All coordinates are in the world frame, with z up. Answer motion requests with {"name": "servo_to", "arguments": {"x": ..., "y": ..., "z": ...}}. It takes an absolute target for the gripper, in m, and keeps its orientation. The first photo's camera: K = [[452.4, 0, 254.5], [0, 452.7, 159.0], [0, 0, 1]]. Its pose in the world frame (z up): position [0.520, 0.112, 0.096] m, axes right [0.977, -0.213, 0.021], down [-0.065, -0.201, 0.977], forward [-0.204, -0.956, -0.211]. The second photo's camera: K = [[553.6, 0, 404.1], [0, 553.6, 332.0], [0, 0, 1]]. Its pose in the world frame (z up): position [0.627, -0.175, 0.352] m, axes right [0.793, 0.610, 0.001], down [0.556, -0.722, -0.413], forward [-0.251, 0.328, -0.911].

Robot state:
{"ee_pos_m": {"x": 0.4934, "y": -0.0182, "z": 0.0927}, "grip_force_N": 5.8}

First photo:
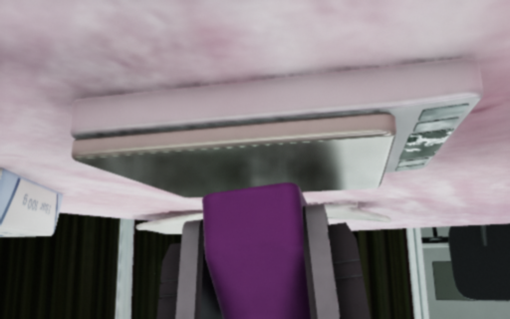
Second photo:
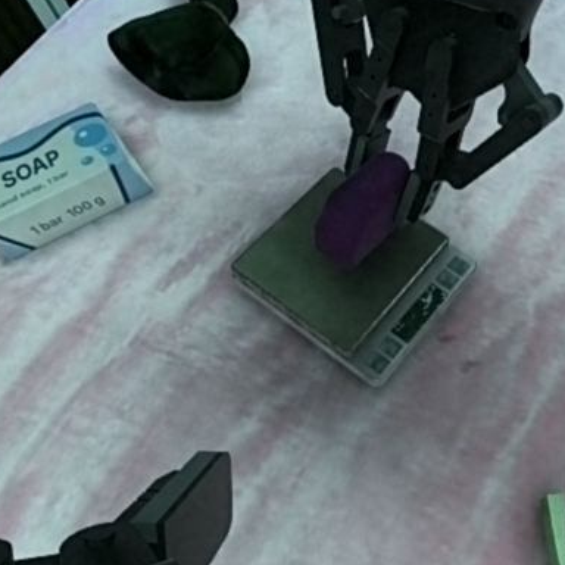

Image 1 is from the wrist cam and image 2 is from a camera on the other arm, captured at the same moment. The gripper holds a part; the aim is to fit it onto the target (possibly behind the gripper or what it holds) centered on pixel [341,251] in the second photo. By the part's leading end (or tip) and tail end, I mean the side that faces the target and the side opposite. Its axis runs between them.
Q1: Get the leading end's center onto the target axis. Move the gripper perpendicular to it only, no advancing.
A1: {"name": "servo_to", "arguments": {"x": 0.4865, "y": -0.0338, "z": 0.0927}}
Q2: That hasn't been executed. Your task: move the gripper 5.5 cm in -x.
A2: {"name": "servo_to", "arguments": {"x": 0.4384, "y": -0.0182, "z": 0.0927}}
